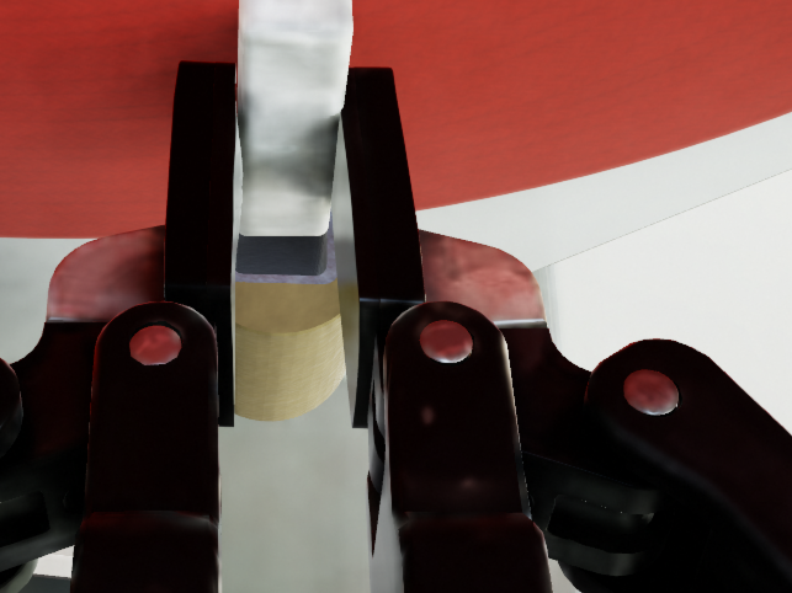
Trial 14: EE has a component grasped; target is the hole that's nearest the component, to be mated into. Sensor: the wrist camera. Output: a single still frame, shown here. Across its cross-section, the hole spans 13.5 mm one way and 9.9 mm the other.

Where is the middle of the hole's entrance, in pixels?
[279, 241]

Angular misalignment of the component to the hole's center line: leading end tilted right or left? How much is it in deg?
Right, 0.9°

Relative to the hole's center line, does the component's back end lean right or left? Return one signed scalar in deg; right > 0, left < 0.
-0.9

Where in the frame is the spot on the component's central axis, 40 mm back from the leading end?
[293, 40]

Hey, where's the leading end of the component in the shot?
[281, 211]

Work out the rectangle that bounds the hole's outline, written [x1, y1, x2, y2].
[230, 208, 327, 276]

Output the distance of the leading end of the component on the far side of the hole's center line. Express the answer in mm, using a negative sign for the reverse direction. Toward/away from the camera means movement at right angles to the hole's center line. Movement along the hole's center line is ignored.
-3.2

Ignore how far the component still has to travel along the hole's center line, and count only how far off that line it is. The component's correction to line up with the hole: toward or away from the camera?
Away

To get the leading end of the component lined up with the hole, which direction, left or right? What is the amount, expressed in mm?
Right, 0.2 mm

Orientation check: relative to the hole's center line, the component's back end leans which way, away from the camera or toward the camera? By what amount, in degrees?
Away, 4.6°

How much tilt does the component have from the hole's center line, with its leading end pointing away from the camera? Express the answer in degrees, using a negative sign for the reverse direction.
-4.6

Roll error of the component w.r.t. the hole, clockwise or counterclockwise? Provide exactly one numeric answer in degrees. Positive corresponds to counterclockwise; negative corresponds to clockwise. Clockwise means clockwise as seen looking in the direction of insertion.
+1.8

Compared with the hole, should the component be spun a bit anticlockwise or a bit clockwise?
clockwise

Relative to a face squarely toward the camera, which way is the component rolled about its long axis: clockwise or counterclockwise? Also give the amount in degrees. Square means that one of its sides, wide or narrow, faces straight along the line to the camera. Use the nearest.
Counterclockwise, 4.6°

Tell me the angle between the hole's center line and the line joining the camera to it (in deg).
21.9°
